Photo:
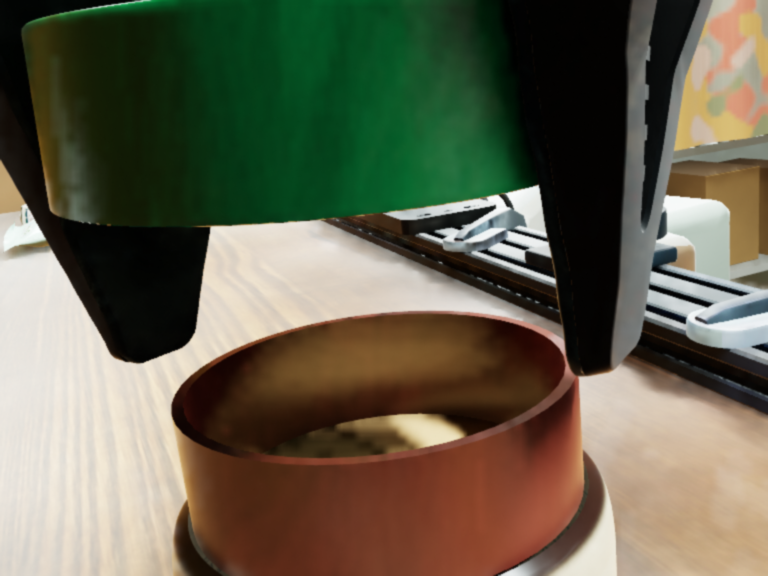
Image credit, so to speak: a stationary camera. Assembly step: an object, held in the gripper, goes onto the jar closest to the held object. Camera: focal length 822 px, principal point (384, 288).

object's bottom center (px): (323, 174)
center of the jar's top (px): (373, 369)
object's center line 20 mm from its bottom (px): (307, 14)
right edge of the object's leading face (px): (575, 152)
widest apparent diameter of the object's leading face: 539 px
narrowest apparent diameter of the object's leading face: 70 px
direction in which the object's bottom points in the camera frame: [0.08, 0.96, 0.26]
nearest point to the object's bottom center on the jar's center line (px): (349, 166)
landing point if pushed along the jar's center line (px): (350, 388)
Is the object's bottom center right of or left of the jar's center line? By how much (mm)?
left, 4 mm
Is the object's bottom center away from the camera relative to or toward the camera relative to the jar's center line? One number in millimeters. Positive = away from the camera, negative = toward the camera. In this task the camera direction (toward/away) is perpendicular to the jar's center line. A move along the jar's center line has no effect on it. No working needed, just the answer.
-6
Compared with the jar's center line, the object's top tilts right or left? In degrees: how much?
right, 2°
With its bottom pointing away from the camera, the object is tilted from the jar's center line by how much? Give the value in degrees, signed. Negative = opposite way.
0
